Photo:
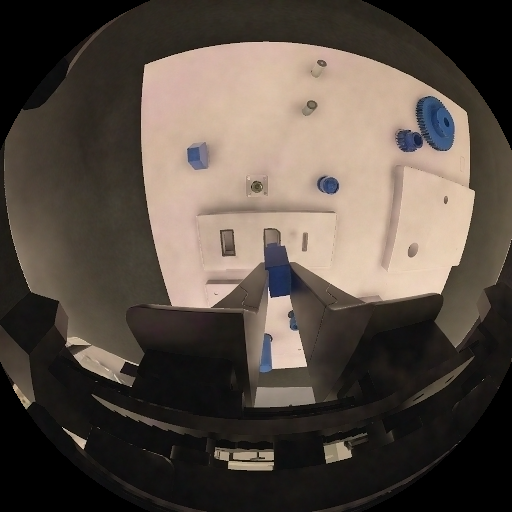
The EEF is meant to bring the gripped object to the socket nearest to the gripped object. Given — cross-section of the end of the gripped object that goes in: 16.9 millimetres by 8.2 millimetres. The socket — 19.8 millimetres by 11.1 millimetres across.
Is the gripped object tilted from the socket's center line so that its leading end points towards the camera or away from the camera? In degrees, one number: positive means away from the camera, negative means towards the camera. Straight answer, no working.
-9
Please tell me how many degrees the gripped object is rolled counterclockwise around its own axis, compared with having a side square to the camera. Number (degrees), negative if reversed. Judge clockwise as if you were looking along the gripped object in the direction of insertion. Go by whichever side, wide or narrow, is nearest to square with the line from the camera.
-1
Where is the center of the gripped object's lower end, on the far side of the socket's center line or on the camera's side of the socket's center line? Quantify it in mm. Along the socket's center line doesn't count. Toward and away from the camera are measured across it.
Camera's side, 6 mm
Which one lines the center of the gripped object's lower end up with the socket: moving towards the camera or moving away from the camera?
Away
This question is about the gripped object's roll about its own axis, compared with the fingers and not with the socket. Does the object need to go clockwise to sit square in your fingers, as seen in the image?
Yes
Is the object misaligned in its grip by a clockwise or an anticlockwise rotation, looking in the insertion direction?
Anticlockwise
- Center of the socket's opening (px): (272, 241)
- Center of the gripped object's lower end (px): (275, 254)
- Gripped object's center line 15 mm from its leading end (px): (277, 268)
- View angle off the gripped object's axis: 33 degrees
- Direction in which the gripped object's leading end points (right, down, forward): [0.00, -0.55, 0.84]
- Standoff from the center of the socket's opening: 40 mm
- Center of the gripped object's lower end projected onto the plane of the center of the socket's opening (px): (271, 234)
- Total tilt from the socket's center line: 9 degrees
